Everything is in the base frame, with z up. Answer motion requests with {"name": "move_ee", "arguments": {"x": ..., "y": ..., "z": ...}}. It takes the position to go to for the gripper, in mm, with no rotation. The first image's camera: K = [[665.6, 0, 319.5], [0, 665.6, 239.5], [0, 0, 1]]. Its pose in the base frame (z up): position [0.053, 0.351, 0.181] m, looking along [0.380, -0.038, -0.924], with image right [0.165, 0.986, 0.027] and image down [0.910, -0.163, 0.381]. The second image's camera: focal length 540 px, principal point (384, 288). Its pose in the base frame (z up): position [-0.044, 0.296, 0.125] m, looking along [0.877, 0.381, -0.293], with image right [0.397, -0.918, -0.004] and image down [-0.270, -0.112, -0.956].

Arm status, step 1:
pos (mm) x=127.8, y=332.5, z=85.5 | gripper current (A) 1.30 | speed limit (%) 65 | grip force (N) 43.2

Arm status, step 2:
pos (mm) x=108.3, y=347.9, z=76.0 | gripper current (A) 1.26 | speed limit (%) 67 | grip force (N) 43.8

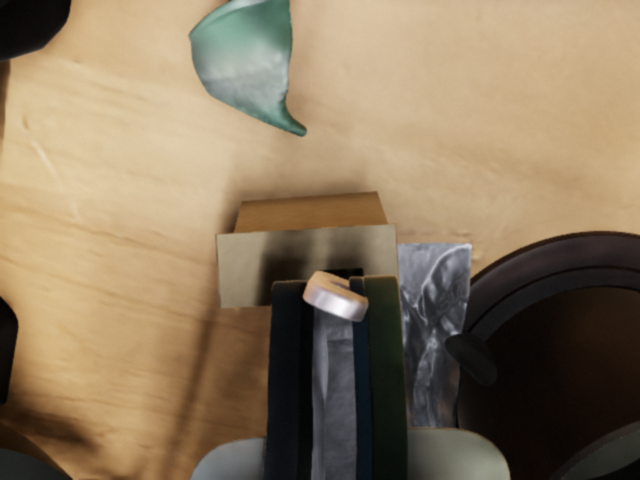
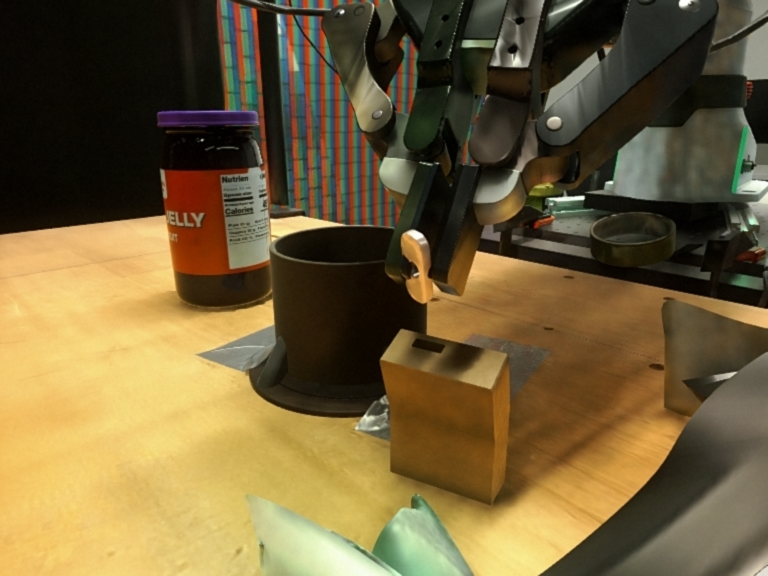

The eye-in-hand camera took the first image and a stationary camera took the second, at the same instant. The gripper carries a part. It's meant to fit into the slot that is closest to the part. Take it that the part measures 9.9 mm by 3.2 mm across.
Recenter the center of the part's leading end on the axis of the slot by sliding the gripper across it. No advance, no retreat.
{"name": "move_ee", "arguments": {"x": 108.6, "y": 347.7, "z": 76.1}}
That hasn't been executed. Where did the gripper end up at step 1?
x=127.8, y=332.5, z=85.5
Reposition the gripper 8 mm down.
{"name": "move_ee", "arguments": {"x": 108.3, "y": 347.9, "z": 68.0}}
